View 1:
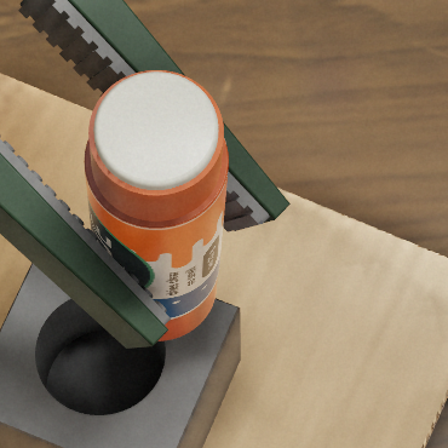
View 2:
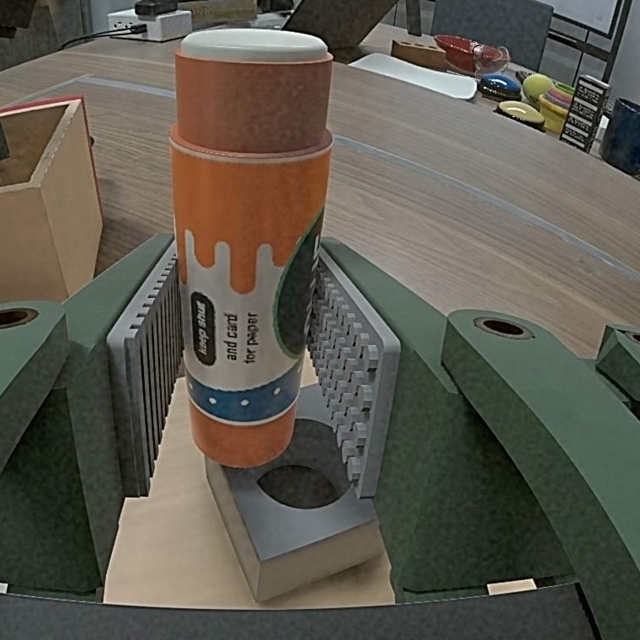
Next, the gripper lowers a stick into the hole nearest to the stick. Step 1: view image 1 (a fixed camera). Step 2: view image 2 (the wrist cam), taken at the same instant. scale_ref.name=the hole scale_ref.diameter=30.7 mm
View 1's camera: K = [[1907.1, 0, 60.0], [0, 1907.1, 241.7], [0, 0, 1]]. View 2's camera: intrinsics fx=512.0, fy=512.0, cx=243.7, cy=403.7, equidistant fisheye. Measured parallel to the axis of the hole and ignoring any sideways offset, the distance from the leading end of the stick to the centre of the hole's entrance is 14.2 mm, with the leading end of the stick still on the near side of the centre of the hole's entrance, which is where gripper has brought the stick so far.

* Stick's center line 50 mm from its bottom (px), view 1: (156, 210)
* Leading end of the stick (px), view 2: (241, 426)
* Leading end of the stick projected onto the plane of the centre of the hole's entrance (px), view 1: (159, 305)
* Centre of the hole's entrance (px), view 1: (100, 352)
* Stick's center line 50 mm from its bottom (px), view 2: (246, 265)
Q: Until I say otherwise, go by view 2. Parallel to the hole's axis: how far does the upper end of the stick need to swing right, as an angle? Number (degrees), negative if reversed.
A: 0
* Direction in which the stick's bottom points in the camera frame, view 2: [-0.02, 0.66, 0.75]
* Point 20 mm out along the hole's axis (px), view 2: (312, 420)
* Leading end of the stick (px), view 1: (157, 284)
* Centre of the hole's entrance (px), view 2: (303, 461)
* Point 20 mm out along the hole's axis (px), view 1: (93, 323)
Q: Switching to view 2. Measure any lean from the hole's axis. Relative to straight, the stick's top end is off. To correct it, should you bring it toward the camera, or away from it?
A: toward
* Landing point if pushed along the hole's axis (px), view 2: (241, 454)
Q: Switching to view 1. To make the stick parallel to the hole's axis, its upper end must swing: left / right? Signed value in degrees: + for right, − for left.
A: -2
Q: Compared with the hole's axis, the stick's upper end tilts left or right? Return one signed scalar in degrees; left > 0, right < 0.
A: -2
